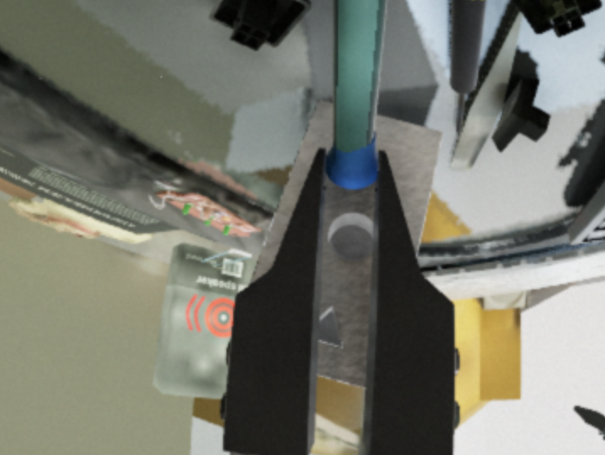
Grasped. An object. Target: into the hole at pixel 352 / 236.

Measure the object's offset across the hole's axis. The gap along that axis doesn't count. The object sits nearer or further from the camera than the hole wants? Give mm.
Further, 9.8 mm.

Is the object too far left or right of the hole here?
left

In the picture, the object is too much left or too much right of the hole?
Too much left

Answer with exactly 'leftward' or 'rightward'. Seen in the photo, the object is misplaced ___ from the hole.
leftward

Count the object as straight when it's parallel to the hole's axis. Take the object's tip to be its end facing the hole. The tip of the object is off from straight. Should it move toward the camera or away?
away
